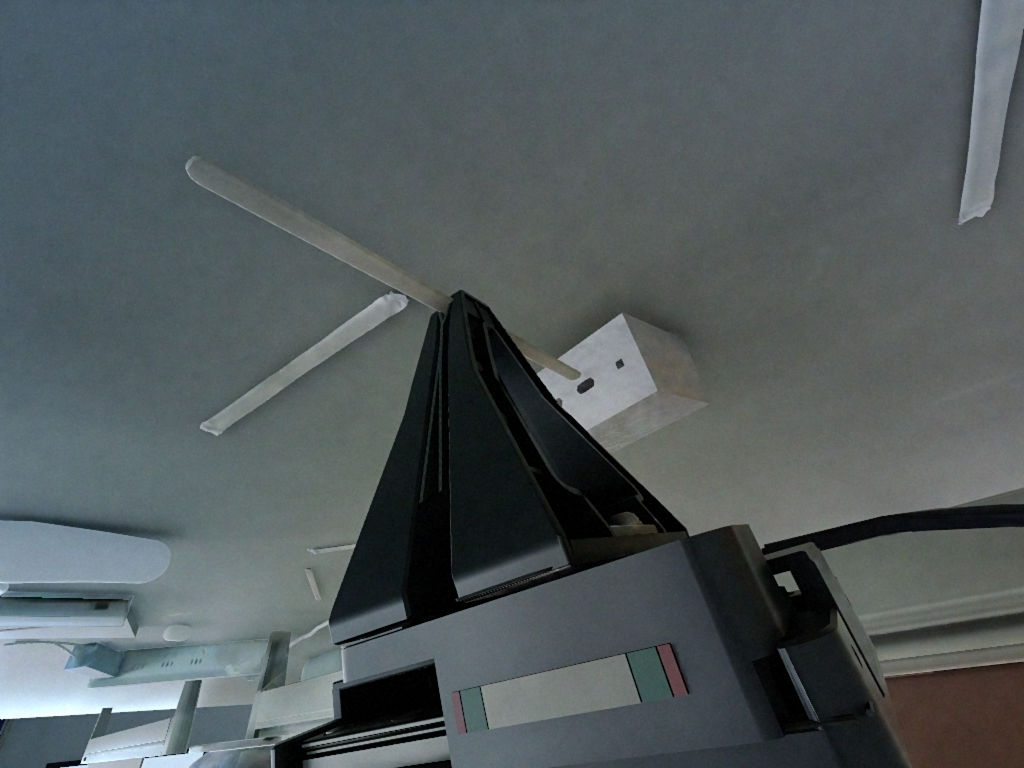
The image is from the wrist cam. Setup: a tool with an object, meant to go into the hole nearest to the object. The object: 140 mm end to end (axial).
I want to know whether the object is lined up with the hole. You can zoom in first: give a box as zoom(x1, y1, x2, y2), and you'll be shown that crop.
zoom(510, 330, 610, 430)
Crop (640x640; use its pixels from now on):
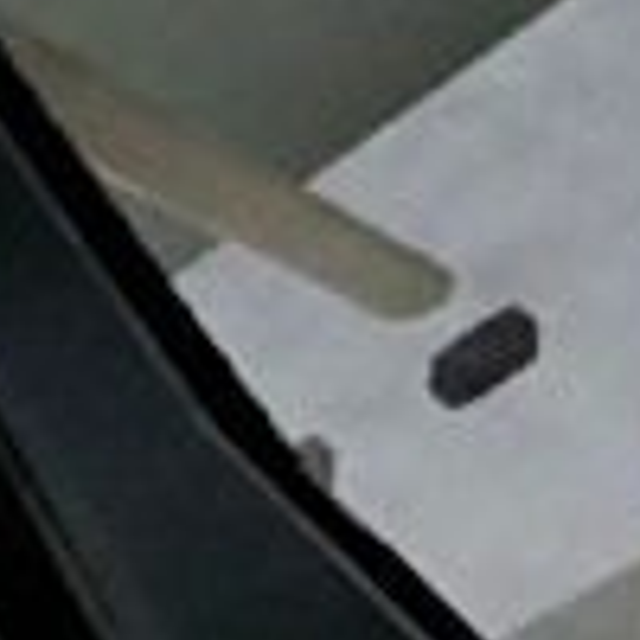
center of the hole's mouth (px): (483, 357)
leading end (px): (432, 304)
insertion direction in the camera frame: [0.70, 0.12, 0.70]
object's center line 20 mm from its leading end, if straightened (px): (226, 258)
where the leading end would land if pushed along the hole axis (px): (468, 312)

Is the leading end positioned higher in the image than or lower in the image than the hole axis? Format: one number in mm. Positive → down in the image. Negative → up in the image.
-2.6

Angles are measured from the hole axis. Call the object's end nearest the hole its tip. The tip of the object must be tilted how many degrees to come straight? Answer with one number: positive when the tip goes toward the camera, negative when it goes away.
+8°

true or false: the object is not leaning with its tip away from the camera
false

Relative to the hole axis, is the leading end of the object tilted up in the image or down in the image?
down

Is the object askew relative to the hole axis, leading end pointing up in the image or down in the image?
down
